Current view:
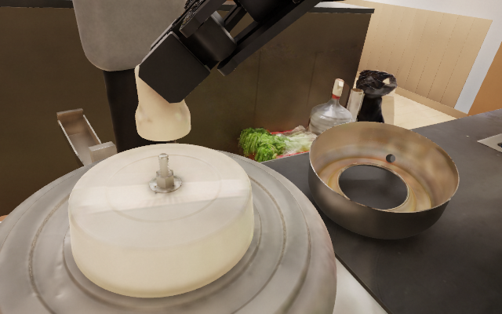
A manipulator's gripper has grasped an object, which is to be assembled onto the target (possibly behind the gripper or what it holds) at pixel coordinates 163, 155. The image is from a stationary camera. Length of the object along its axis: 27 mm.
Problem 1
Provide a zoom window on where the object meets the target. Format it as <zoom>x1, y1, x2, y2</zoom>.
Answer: <zoom>120, 60, 230, 170</zoom>
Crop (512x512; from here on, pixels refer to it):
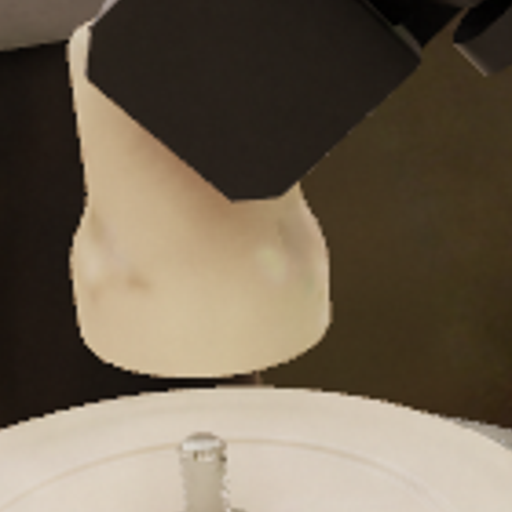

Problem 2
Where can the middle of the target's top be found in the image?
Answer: (201, 441)

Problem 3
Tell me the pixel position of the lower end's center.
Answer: (208, 324)

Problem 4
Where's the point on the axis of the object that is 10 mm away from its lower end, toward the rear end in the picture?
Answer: (198, 222)

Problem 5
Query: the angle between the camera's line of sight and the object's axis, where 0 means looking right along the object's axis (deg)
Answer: 64°

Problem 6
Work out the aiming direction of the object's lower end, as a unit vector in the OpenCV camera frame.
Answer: [-0.06, 0.86, 0.51]

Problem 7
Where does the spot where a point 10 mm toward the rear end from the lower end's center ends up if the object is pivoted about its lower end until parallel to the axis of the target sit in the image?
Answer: (200, 222)

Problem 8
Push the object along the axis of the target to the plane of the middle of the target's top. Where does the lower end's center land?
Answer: (218, 455)

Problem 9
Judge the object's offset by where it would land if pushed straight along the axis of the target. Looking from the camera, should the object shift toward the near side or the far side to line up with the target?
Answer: Far side

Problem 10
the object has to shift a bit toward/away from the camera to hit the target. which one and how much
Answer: away, 2.9 mm
